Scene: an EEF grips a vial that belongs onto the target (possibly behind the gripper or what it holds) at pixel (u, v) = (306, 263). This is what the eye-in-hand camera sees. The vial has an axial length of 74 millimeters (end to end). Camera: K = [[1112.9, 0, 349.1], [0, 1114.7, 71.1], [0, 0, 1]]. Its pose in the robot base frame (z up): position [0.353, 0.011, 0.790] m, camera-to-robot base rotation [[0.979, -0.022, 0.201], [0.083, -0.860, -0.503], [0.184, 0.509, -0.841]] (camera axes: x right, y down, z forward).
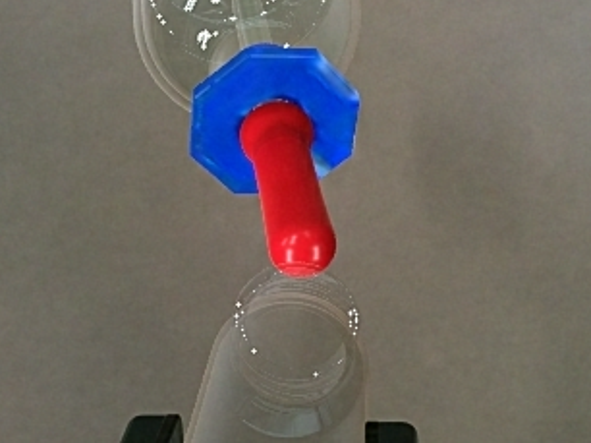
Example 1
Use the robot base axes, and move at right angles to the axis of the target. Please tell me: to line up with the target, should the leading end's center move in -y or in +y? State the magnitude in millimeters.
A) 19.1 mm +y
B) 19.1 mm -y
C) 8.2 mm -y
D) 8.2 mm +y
D
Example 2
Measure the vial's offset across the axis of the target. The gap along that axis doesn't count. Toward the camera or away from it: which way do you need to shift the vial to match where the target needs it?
Toward
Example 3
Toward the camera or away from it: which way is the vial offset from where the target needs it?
Away
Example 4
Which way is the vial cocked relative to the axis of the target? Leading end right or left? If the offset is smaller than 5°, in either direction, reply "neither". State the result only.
Right
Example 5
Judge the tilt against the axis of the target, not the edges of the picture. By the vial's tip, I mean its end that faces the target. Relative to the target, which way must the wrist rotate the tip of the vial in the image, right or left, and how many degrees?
Left, 8 degrees
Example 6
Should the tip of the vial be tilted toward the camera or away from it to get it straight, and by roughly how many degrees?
Toward the camera, 21°
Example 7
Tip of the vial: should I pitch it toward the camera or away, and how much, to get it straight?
Toward, 21°
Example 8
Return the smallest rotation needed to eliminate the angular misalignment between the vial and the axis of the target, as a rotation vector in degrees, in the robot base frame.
[18, 13, 0]
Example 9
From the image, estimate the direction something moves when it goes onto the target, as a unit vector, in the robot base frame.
[0.00, 0.00, -1.00]
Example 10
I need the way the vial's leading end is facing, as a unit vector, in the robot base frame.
[0.22, -0.31, -0.93]
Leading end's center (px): [297, 320]
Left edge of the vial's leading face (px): [234, 331]
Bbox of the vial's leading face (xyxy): [233, 260, 361, 379]
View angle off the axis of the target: 42°
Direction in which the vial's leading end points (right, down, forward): [0.02, -0.21, 0.98]
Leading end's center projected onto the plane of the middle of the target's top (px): [292, 298]
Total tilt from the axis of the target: 22°
